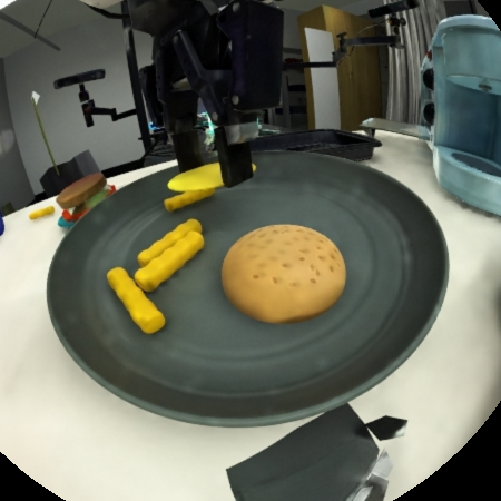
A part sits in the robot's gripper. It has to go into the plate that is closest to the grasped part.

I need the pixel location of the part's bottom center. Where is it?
(213, 175)
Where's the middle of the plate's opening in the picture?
(238, 196)
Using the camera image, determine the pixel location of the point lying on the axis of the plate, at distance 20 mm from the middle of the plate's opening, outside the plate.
(234, 166)
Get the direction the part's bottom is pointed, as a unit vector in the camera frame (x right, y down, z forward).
[0.12, 0.88, 0.45]
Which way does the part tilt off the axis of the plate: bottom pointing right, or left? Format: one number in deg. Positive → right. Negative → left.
-1
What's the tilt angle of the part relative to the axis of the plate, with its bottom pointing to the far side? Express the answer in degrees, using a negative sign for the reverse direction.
-1
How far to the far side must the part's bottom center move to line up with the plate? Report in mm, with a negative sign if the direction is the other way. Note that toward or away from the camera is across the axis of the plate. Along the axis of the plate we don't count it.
-27
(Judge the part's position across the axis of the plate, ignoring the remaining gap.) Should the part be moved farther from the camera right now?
No
